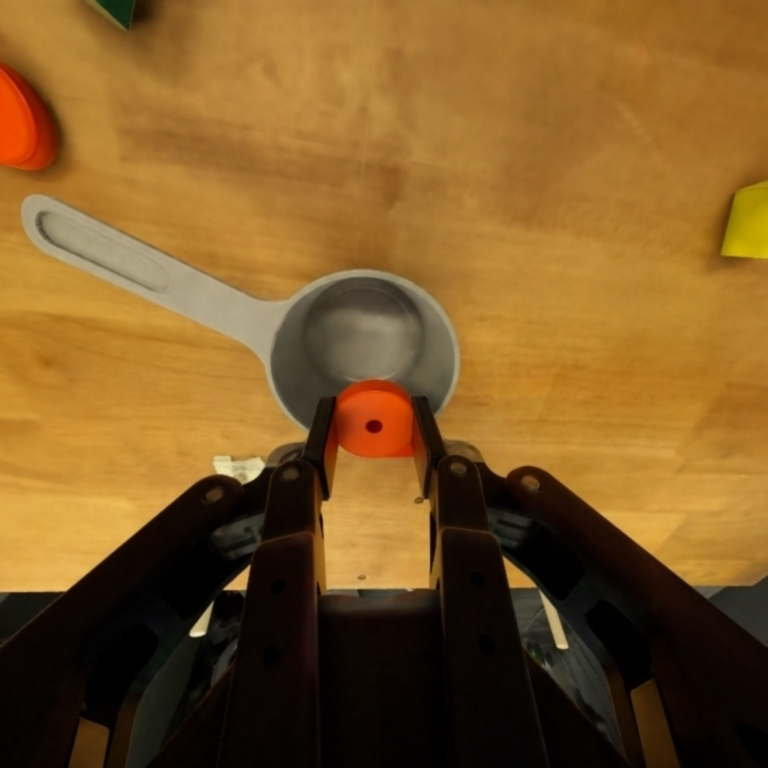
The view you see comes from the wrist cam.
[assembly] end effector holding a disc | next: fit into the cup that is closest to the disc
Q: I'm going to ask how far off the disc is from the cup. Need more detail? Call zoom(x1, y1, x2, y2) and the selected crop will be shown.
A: zoom(160, 180, 530, 550)
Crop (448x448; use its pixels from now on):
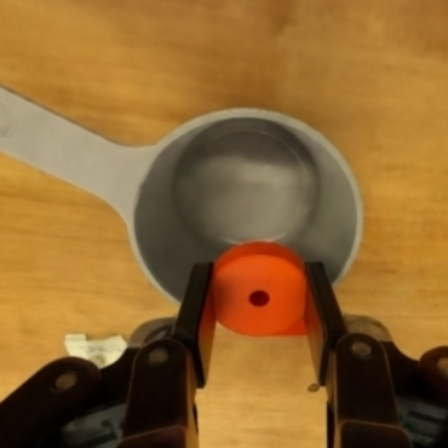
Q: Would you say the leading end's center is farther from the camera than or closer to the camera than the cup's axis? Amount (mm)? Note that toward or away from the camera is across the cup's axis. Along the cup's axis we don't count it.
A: farther, 17.1 mm
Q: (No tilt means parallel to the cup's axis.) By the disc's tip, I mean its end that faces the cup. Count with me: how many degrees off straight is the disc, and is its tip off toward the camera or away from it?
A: 4 degrees, toward the camera.
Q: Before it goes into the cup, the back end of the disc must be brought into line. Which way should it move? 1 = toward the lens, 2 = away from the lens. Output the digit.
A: 1
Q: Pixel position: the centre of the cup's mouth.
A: (248, 235)
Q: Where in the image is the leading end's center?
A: (259, 282)
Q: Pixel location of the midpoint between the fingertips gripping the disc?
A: (259, 281)
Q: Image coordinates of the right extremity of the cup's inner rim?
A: (356, 230)
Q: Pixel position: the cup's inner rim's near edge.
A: (242, 117)
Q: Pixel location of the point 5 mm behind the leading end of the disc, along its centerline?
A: (260, 291)
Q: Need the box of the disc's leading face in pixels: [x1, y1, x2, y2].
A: [210, 239, 309, 319]
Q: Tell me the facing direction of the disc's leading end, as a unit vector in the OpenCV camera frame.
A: [-0.04, -0.51, 0.86]
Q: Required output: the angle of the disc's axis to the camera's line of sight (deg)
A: 37°
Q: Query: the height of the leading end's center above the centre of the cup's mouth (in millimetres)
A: 6.1 mm
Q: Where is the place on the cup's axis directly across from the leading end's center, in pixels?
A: (248, 242)
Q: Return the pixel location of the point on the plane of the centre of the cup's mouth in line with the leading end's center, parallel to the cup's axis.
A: (259, 274)
